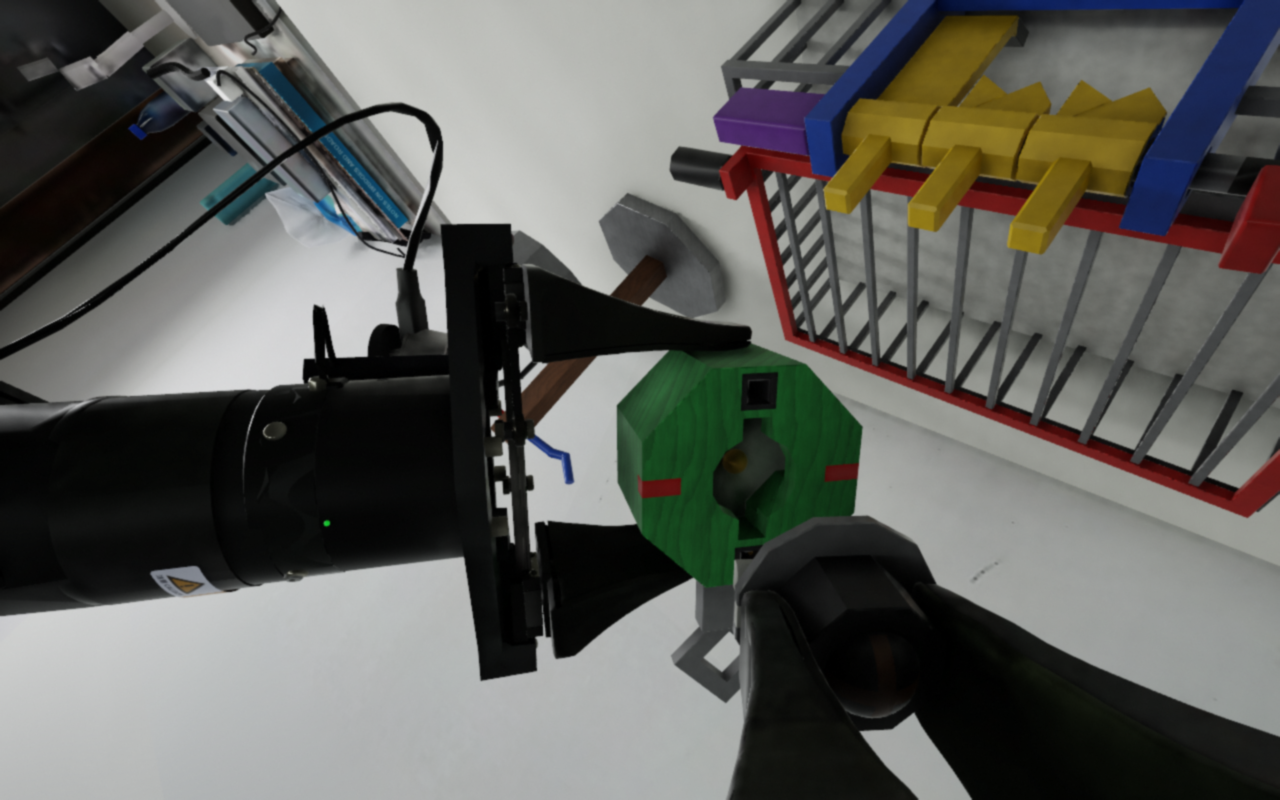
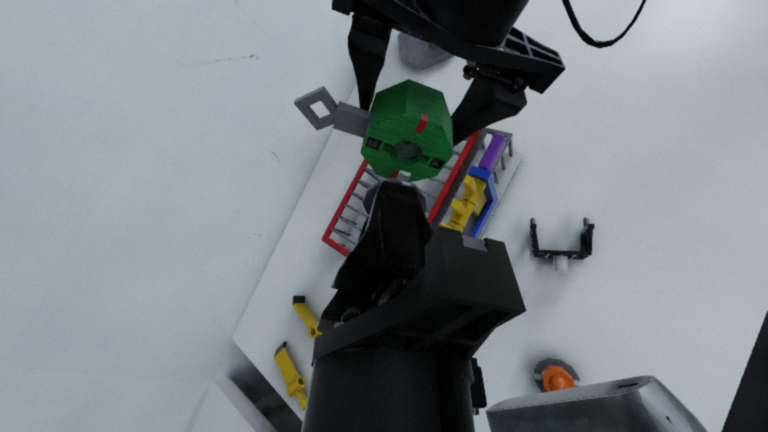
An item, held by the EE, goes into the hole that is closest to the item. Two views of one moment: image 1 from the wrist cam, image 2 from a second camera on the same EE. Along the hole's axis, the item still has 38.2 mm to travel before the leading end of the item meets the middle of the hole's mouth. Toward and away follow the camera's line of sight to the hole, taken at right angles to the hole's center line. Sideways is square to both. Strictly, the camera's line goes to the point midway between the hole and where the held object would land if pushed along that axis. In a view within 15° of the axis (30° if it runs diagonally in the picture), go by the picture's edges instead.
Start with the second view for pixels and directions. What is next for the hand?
Tilt the item's rear end 10° away from the viewer, pivoting on its leading end. Move the item 0.0045 m to the right and 0.0043 m away from the viewer. Then push it straight in.
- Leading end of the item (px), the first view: (809, 567)
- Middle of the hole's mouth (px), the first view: (754, 480)
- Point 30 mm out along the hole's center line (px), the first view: (804, 526)
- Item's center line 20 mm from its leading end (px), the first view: (844, 626)
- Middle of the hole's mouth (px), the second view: (405, 153)
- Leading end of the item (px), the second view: (396, 189)
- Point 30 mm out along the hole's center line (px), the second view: (403, 184)
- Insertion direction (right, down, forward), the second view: [0.10, -0.84, 0.53]
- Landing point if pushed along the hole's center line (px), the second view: (400, 149)
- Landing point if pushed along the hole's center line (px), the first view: (744, 499)
